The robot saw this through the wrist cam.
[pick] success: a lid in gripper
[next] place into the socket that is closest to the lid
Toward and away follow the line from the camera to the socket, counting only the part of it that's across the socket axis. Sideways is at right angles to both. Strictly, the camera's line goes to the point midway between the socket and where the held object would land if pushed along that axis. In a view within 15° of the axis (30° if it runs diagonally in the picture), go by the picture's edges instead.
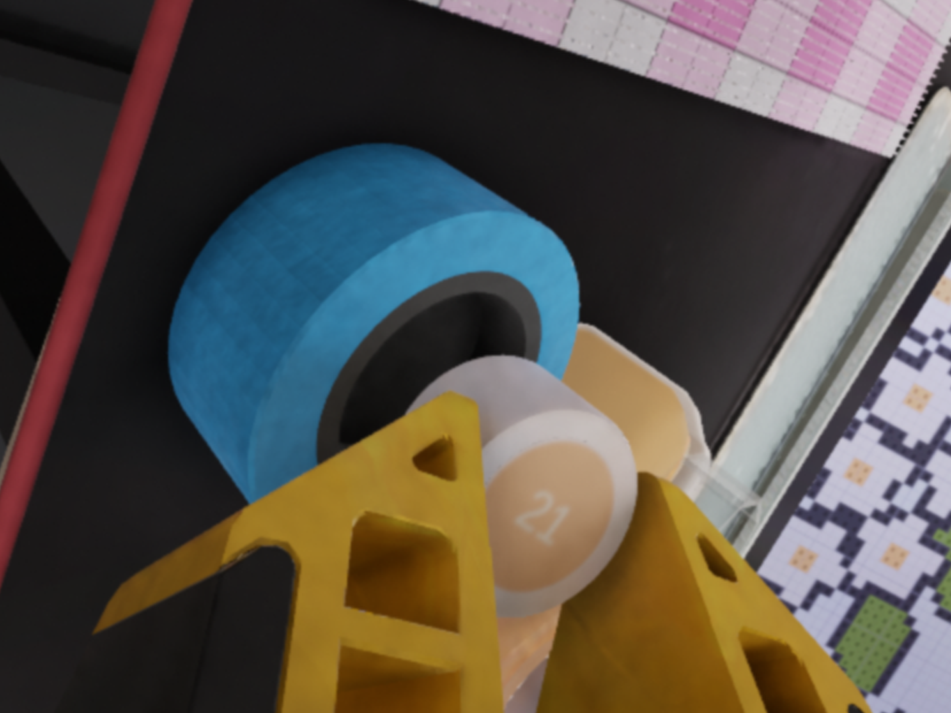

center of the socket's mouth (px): (440, 392)
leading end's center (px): (484, 448)
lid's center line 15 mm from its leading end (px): (531, 501)
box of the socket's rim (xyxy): [339, 292, 525, 487]
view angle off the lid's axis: 36°
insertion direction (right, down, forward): [-0.67, -0.42, 0.61]
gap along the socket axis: 10.6 mm
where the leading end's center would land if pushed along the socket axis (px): (440, 407)
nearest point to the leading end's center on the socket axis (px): (484, 433)
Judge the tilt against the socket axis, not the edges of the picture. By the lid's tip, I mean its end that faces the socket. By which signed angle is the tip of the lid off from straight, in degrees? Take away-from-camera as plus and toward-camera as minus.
+22°
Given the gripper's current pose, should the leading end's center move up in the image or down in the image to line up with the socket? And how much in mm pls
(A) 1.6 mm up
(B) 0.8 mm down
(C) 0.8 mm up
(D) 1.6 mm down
A
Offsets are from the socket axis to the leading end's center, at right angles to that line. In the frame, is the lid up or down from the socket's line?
It's down from the line in the frame.
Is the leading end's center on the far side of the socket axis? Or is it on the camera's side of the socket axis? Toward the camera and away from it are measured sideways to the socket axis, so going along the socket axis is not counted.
far side
